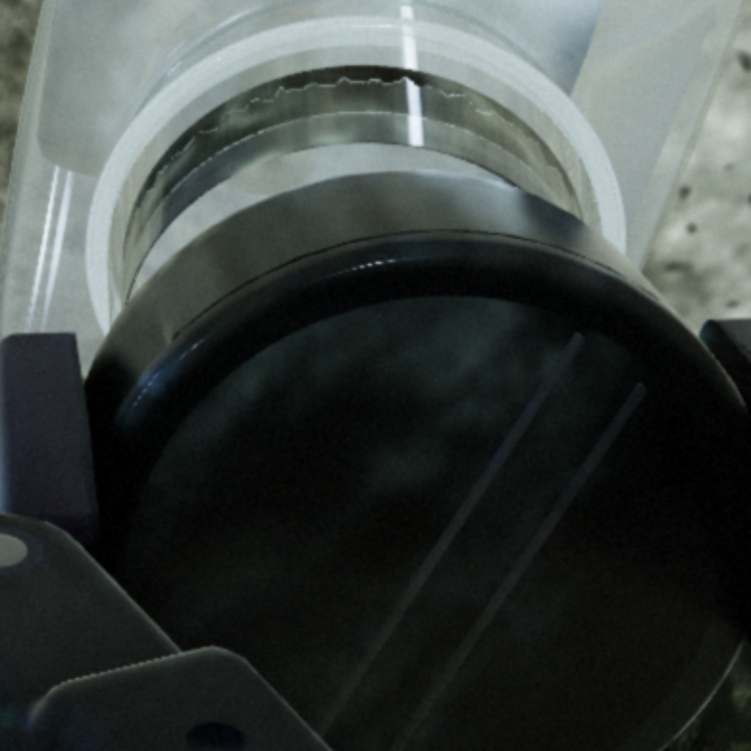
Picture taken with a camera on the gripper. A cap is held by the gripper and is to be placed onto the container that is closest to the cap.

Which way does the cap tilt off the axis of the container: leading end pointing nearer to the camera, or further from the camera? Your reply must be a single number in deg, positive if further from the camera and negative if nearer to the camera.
11
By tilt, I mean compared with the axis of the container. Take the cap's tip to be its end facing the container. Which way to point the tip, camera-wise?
Toward the camera.
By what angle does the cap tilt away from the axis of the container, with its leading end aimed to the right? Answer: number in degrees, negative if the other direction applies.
-8
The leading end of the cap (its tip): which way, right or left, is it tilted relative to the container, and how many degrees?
Left, 8°
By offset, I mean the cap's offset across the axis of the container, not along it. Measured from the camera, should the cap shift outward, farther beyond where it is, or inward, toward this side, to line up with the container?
Outward
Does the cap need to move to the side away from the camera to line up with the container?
Yes
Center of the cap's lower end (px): (378, 464)
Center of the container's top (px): (355, 348)
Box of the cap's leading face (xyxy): [67, 166, 692, 727]
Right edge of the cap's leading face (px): (694, 425)
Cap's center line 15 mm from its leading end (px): (412, 546)
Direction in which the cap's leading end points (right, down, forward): [0.02, -0.38, 0.92]
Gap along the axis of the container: 22.1 mm
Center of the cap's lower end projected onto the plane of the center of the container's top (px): (367, 324)
